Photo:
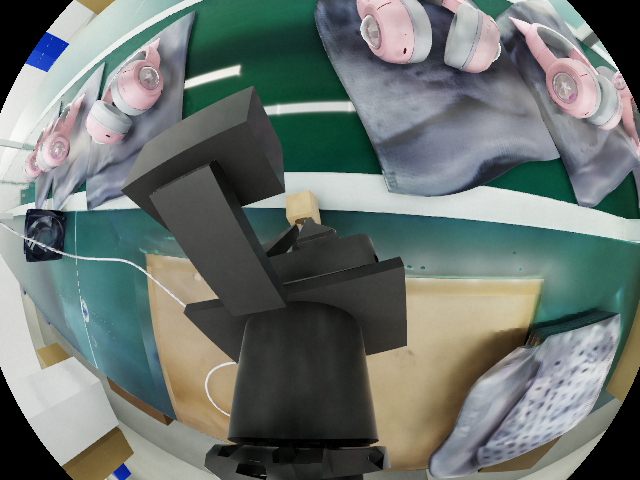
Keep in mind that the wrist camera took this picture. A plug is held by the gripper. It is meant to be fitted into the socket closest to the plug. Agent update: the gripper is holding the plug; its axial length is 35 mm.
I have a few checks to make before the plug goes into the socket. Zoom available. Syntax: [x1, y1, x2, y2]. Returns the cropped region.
[260, 160, 360, 260]
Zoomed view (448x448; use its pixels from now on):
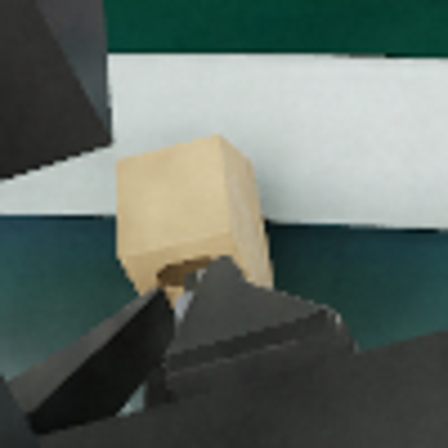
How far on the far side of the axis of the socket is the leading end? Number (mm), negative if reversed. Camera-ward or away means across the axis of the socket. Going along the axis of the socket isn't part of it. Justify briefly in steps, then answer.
Leading end at [203, 274], socket at [189, 271]
Gap along the axis ≈ 3.8 mm
Pushed straight in, it lands at [202, 259]
Its miss has a component of 11.4 px toward the camera
Scale that way ≈ 3.21 px/mm
Offset = 11.4 / 3.21 = 3.6 mm
So: -3.6
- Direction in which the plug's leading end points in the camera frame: [-0.11, -0.76, 0.64]
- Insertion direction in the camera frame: [-0.11, -0.83, 0.55]
